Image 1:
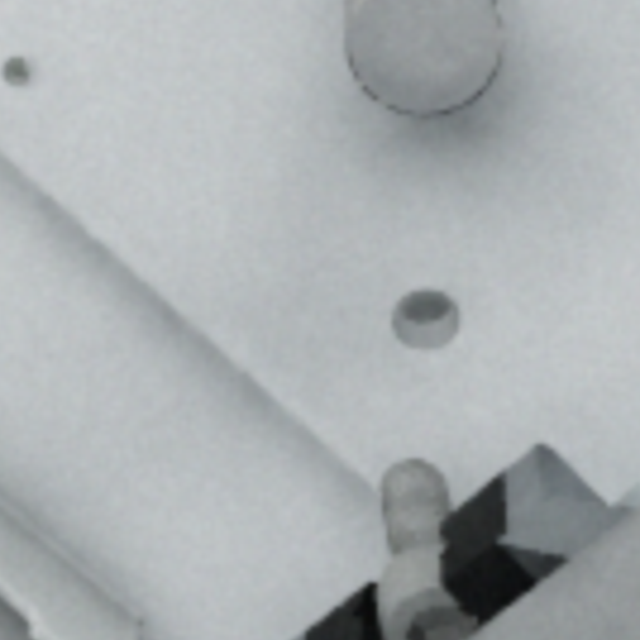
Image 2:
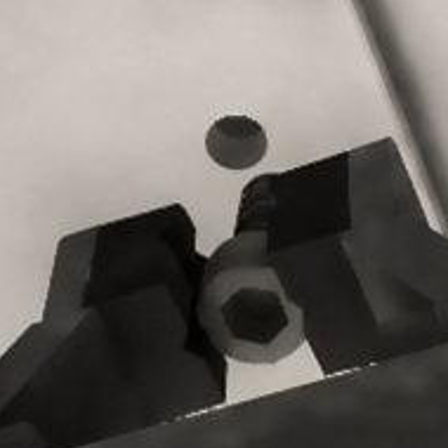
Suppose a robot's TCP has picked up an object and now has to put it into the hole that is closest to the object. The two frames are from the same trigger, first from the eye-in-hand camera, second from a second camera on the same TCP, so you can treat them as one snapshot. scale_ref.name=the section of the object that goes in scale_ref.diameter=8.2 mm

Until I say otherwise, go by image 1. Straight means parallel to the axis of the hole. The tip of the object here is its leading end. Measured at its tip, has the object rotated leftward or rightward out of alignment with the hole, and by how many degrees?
Leftward, 4°
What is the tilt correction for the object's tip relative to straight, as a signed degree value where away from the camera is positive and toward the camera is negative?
+5°
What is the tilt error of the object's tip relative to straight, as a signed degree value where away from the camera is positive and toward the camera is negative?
-5°
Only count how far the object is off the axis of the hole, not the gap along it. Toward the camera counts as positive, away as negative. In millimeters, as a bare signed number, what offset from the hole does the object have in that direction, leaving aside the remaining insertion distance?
-9
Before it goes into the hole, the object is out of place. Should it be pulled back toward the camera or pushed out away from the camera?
Pulled back
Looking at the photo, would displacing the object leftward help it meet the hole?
No
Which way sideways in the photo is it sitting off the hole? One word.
left
